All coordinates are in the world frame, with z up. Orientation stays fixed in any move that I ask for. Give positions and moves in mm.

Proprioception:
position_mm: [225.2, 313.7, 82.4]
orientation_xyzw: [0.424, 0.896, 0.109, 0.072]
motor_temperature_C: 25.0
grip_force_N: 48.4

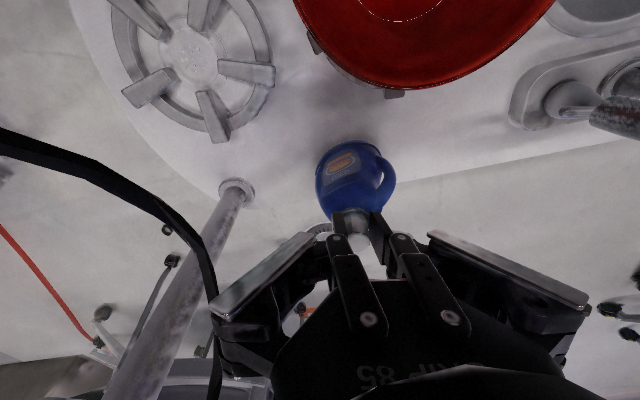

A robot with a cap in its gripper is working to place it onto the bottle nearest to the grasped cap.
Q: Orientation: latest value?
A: [0.424, 0.896, 0.109, 0.072]
